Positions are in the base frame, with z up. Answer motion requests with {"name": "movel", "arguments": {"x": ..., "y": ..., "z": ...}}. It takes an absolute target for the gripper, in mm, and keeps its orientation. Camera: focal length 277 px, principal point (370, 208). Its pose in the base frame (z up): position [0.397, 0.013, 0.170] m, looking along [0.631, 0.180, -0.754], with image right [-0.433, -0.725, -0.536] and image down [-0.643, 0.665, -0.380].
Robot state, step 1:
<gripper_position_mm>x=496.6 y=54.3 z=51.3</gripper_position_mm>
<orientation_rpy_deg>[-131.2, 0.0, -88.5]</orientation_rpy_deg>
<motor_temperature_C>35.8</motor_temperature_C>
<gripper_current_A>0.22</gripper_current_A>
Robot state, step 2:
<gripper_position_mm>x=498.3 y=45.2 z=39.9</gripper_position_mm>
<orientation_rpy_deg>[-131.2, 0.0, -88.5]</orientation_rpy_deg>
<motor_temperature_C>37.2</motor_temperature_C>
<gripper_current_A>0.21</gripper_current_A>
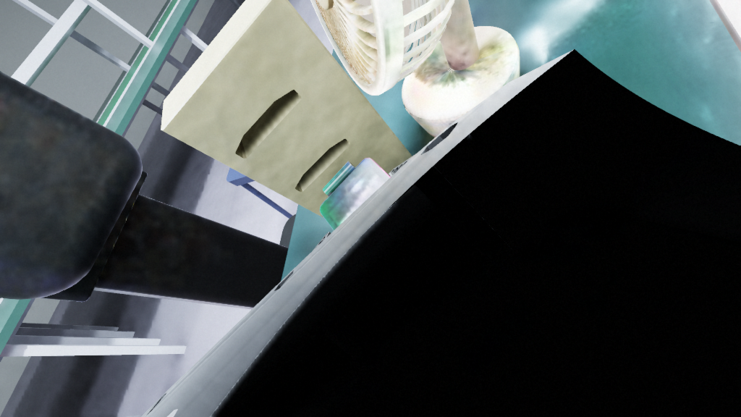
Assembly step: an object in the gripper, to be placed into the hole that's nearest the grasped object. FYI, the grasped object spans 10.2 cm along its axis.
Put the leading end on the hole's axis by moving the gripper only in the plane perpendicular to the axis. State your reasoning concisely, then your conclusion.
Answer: Now at x=498.3 y=45.2 z=39.9
Move by x=0.0 y=4.9 z=2.9
x: 498.3 + 0.0 = 498.3
y: 45.2 + 4.9 = 50.1
z: 39.9 + 2.9 = 42.8
So: {"name": "movel", "arguments": {"x": 498.3, "y": 50.1, "z": 42.8}}
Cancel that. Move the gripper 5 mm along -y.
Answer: {"name": "movel", "arguments": {"x": 498.3, "y": 40.2, "z": 39.9}}
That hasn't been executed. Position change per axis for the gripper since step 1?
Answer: x=1.7 y=-9.1 z=-11.4
